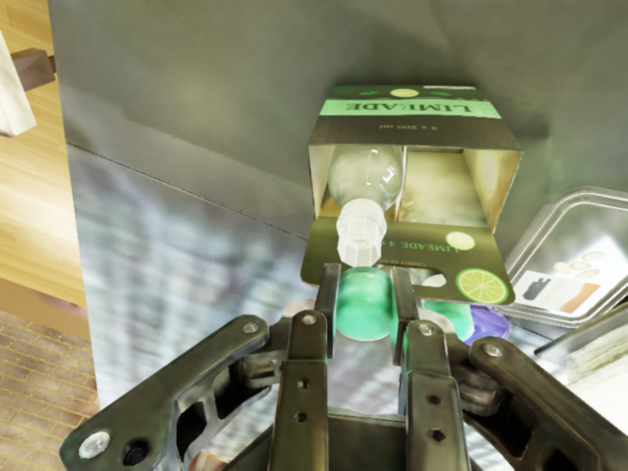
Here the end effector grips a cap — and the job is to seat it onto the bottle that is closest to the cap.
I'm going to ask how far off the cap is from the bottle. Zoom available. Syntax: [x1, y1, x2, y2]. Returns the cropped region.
[310, 200, 440, 330]
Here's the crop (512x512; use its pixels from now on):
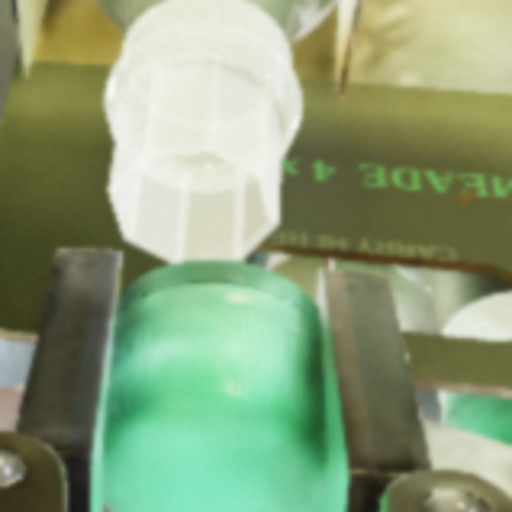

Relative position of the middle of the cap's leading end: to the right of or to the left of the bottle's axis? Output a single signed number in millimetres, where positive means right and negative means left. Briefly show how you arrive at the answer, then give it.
Leading end at (216, 337), bottle at (194, 207)
Gap along the axis ≈ 16.0 mm
Pushed straight on, it lands at (221, 240)
Its miss has a component of 29.6 px right
Scale that way ≈ 8.22 px/mm
Offset = 29.6 / 8.22 = 3.6 mm
Final answer: 3.6

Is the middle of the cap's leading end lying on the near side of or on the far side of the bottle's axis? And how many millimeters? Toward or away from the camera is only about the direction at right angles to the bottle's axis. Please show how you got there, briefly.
Leading end at (216, 337), bottle at (194, 207)
Gap along the axis ≈ 16.0 mm
Pushed straight on, it lands at (221, 240)
Its miss has a component of 31.2 px to the far side
Scale that way ≈ 5.9 px/mm
Offset = 31.2 / 5.9 = 5.3 mm
Final answer: Far side, 5.3 mm
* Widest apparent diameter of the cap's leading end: 223 px
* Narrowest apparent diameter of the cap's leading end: 151 px
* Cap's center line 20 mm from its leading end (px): (210, 480)
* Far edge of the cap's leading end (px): (210, 409)
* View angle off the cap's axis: 47 degrees
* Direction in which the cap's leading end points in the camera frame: [0.15, -0.62, 0.77]
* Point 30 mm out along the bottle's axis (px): (179, 401)
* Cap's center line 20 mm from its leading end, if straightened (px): (208, 482)
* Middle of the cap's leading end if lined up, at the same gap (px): (186, 303)
